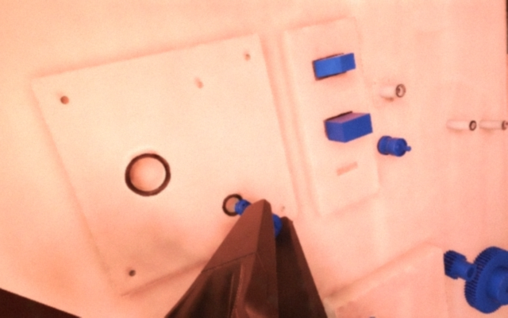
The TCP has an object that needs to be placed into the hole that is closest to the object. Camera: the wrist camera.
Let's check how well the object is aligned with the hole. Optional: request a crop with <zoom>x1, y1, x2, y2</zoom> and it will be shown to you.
<zoom>180, 140, 280, 240</zoom>
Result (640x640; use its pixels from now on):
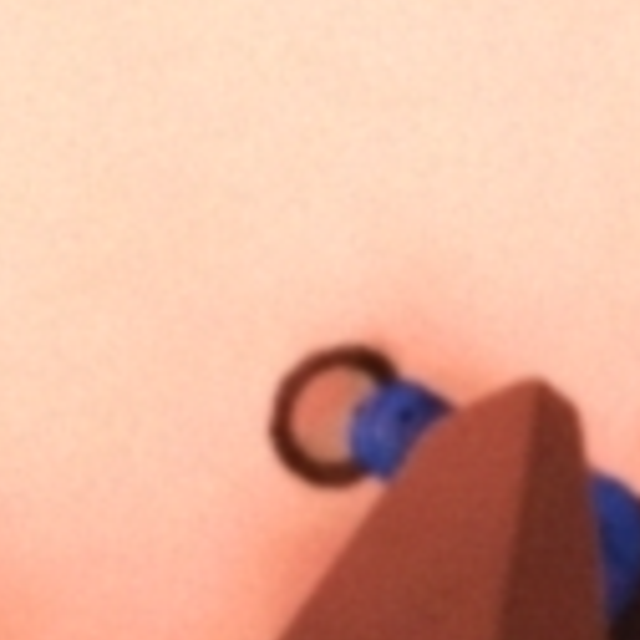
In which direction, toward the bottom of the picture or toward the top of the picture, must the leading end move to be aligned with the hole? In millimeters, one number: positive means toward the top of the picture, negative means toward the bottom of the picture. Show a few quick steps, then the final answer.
Leading end at (393, 426), hole at (339, 416)
Gap along the axis ≈ 18.8 mm
Pushed straight in, it lands at (315, 364)
Its miss has a component of 55.0 px toward the top of the picture
Scale that way ≈ 10.99 px/mm
Offset = 55.0 / 10.99 = 5.0 mm
Final answer: -5.0
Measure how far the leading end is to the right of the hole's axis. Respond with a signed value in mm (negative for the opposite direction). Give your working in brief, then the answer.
Leading end at (393, 426), hole at (339, 416)
Gap along the axis ≈ 18.8 mm
Pushed straight in, it lands at (315, 364)
Its miss has a component of 23.5 px to the left
Scale that way ≈ 10.87 px/mm
Offset = 23.5 / 10.87 = 2.2 mm
Final answer: -2.2
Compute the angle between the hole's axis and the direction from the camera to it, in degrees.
26°
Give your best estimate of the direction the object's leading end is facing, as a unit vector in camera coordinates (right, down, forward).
[-0.47, -0.21, 0.86]
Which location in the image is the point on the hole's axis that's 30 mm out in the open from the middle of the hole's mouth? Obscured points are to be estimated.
(474, 529)
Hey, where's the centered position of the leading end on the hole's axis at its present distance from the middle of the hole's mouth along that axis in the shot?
(418, 482)
